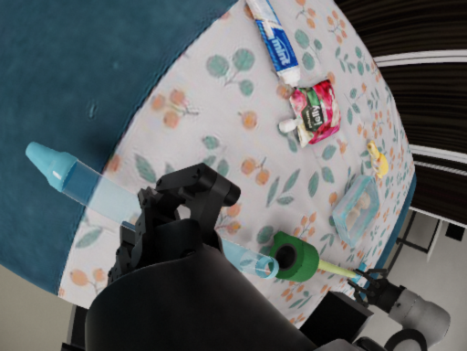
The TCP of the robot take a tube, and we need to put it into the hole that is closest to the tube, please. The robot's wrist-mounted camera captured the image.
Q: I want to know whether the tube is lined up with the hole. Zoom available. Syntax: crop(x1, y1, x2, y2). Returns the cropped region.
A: crop(200, 210, 310, 320)
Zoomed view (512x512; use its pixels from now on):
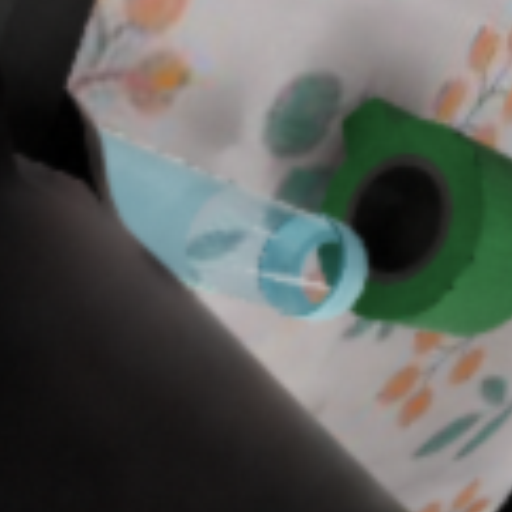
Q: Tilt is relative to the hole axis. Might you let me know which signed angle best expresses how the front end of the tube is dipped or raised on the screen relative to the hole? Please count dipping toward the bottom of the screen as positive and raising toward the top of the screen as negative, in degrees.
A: +2°
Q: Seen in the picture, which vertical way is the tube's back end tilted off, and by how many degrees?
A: Up, 2°
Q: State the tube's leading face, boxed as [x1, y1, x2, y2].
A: [288, 225, 369, 321]
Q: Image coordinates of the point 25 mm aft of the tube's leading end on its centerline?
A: [276, 256]
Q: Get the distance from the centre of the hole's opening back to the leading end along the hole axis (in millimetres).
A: 24 mm
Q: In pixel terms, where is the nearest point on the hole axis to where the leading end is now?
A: [350, 202]
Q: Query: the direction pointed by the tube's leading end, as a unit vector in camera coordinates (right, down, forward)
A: [0.70, 0.49, 0.51]
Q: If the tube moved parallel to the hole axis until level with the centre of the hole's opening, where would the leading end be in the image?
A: [374, 285]
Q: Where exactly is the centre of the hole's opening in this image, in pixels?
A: [395, 218]
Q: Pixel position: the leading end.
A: [327, 273]
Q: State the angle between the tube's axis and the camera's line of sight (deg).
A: 38°
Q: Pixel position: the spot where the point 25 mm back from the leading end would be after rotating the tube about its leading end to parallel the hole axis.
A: [272, 257]
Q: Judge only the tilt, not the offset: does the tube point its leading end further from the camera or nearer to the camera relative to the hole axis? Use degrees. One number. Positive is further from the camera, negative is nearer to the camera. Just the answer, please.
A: 3
